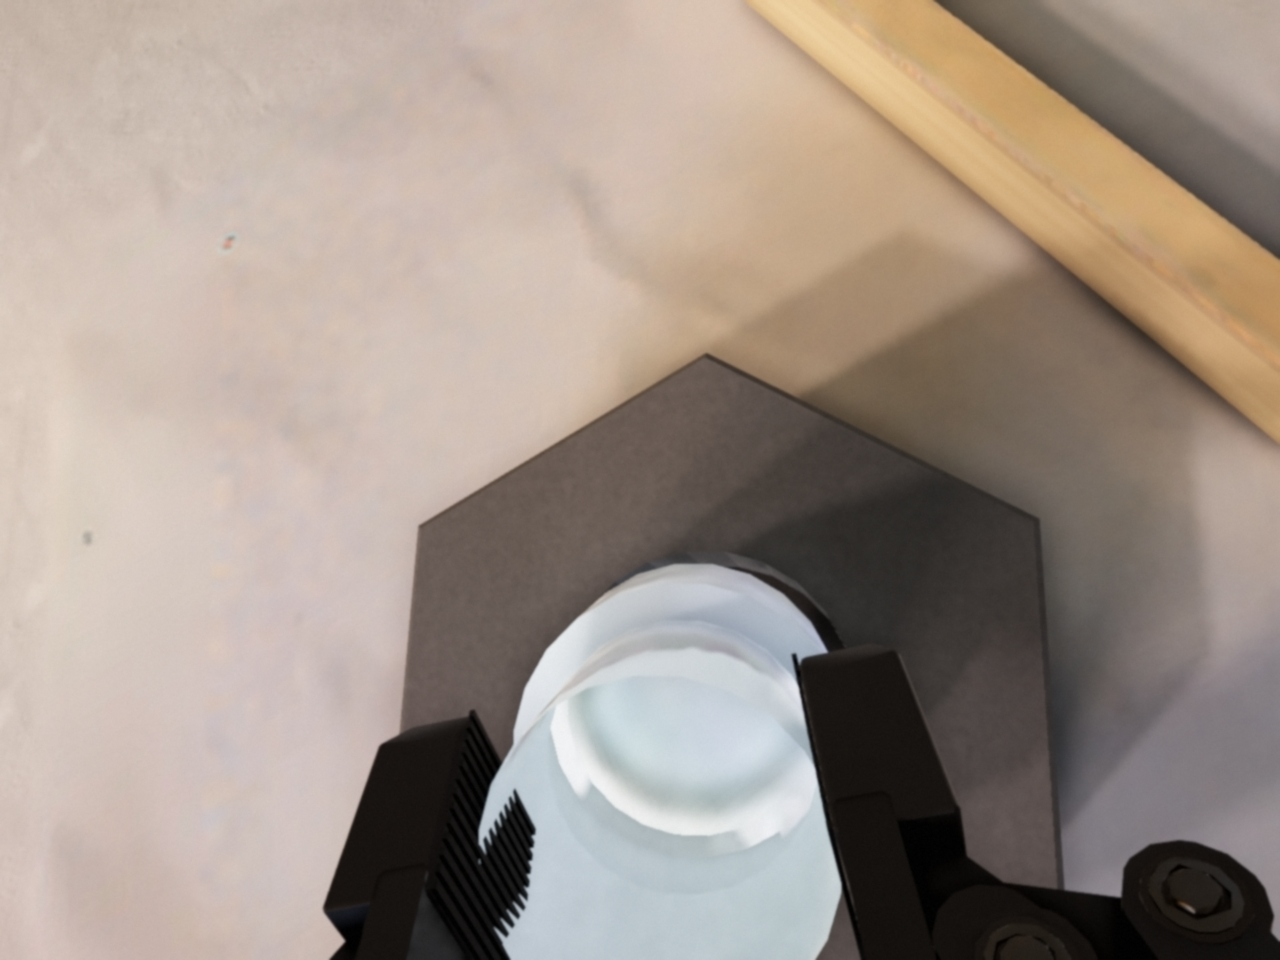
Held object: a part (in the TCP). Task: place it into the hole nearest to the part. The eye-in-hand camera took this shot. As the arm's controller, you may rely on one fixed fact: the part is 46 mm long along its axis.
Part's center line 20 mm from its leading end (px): (680, 759)
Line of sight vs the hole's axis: 10.2°
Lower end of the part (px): (693, 706)

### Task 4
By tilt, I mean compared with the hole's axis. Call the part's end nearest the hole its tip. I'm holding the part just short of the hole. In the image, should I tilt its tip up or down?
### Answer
Down

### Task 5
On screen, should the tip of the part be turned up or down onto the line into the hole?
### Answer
down
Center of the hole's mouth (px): (698, 708)
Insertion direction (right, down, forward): [0.24, 0.23, 0.94]
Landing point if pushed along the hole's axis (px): (699, 706)
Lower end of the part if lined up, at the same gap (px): (692, 708)
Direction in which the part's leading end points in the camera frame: [0.13, -0.04, 0.99]

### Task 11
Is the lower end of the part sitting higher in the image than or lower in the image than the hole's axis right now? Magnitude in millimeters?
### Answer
0 mm

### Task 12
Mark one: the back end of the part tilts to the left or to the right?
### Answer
right

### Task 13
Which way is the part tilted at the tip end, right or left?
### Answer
Left

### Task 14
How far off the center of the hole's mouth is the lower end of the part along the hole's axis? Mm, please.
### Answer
Unclear when looking along the axis: roughly 0 to 14 mm. A side view would settle it.
